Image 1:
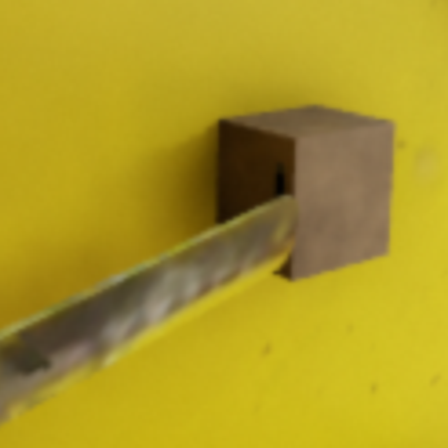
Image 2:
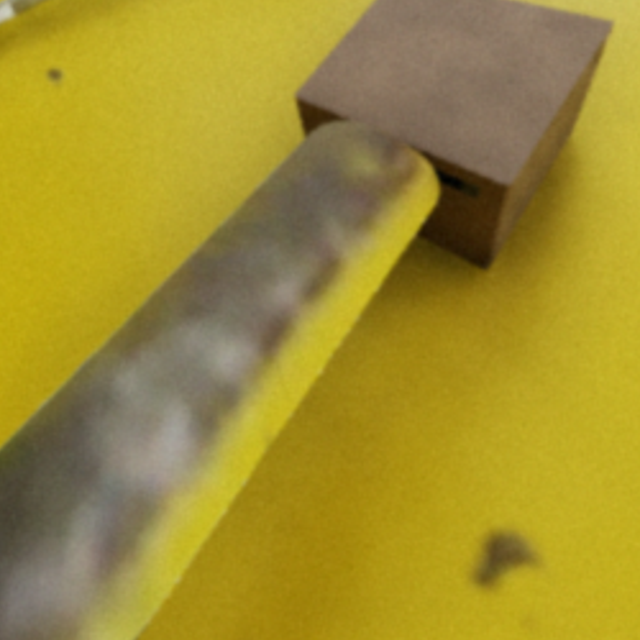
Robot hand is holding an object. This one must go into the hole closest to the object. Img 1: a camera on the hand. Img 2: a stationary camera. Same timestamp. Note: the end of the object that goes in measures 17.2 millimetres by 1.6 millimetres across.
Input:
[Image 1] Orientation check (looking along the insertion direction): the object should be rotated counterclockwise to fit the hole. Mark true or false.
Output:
True
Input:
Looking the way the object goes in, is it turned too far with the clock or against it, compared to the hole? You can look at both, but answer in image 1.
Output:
With it
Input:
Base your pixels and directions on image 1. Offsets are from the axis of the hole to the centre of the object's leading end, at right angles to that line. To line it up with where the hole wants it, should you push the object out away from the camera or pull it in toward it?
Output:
Push out
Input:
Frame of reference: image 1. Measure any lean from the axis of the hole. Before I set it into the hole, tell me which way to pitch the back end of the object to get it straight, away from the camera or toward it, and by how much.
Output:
Away from the camera by 13°
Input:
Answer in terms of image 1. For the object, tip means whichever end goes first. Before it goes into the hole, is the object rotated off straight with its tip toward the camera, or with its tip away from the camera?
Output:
It's rotated with its tip away from the camera.
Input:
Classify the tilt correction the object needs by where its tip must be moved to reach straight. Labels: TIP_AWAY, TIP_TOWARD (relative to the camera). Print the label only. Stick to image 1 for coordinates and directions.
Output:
TIP_TOWARD
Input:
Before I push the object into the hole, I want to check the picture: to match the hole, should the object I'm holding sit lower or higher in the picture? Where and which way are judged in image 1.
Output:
higher
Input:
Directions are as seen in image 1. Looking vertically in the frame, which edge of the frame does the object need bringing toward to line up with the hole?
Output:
The top edge
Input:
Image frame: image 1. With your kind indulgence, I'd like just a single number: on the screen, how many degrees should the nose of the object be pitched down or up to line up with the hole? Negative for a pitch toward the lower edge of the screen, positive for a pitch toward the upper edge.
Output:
-8°
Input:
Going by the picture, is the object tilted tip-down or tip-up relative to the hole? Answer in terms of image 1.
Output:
tip-up
